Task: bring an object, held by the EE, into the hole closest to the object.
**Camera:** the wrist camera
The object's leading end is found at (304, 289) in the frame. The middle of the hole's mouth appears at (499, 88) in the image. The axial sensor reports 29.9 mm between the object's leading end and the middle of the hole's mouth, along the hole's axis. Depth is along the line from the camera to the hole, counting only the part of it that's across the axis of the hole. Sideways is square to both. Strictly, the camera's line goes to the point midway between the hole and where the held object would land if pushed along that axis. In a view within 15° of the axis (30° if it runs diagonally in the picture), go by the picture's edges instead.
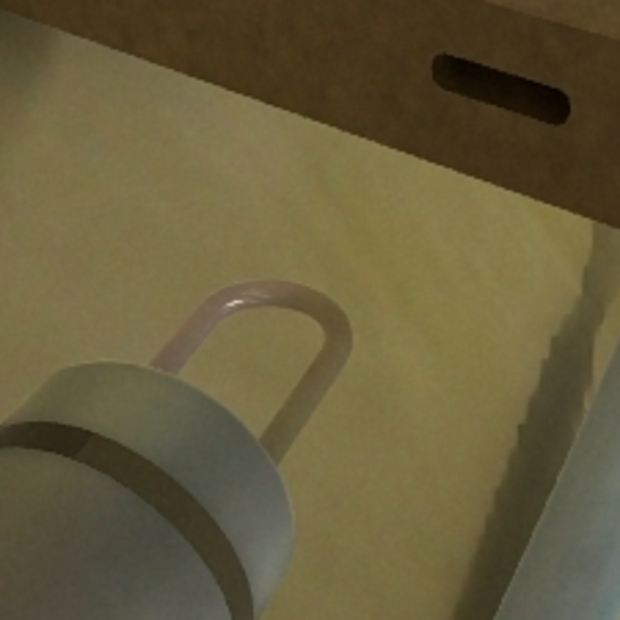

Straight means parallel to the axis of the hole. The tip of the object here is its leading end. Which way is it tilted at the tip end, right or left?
left
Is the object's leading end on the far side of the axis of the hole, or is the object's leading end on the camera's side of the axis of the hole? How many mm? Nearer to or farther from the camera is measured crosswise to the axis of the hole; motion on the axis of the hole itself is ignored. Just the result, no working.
1.7 mm to the far side
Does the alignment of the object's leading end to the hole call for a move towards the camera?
yes
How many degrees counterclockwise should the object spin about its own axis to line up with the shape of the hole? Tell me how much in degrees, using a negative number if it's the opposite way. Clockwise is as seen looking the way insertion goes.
0
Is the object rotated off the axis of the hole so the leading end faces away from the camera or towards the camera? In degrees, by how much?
7 deg away
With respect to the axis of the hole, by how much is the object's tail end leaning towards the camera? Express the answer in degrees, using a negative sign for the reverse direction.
7
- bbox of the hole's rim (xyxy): [430, 53, 571, 125]
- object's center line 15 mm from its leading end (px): (207, 416)
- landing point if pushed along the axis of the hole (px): (490, 101)
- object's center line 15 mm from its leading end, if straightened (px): (180, 414)
